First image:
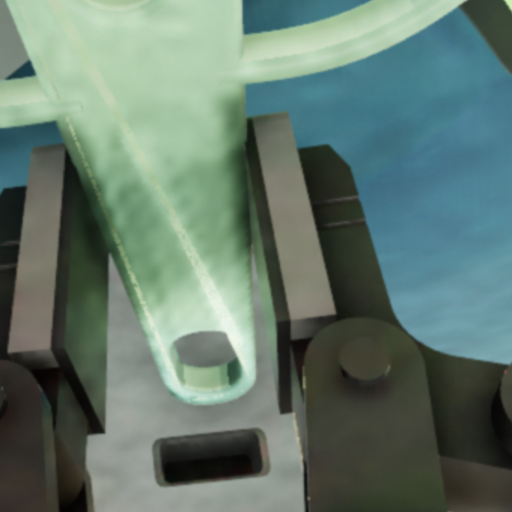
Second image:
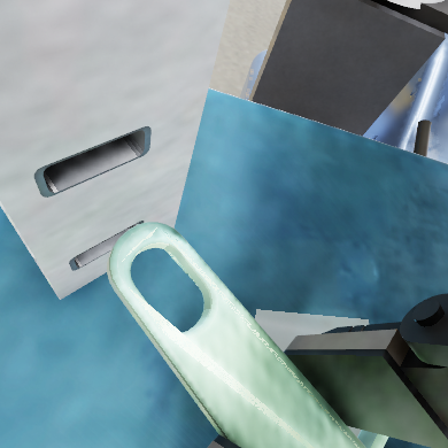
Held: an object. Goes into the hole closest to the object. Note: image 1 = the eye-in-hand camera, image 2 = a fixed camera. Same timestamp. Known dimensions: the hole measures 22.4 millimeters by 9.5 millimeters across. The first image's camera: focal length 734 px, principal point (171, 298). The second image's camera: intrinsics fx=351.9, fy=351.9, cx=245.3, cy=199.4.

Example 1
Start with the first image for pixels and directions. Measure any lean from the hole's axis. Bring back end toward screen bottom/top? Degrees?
Toward screen bottom, 12.8°
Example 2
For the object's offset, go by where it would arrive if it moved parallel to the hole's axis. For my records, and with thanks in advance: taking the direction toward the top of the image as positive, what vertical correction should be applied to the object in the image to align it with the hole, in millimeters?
-10.8 mm
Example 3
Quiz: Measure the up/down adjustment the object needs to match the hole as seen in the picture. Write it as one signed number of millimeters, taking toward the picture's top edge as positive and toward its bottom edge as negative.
-10.8 mm
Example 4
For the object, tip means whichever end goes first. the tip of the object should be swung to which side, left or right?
left
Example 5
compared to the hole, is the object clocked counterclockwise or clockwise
clockwise
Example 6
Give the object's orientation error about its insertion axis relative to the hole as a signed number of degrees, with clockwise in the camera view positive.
2.2°
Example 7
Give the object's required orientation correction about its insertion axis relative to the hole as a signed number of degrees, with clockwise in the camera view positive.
-2.2°
